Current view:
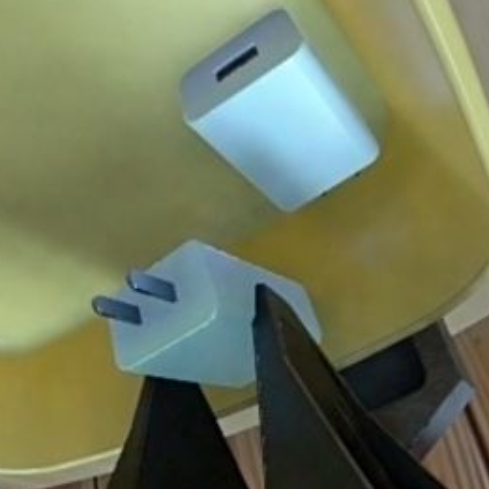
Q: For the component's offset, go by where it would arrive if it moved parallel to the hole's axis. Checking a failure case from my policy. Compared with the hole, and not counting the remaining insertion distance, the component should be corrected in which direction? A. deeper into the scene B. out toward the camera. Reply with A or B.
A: B

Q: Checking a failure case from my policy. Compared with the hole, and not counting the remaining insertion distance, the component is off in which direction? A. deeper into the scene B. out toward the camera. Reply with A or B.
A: A

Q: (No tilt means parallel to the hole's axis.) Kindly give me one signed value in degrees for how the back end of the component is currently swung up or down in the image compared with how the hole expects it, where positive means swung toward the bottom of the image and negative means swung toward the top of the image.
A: +8°

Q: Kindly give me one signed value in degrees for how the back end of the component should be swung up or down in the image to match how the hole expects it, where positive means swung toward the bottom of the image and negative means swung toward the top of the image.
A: -8°

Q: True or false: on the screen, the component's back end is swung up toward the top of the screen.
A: False
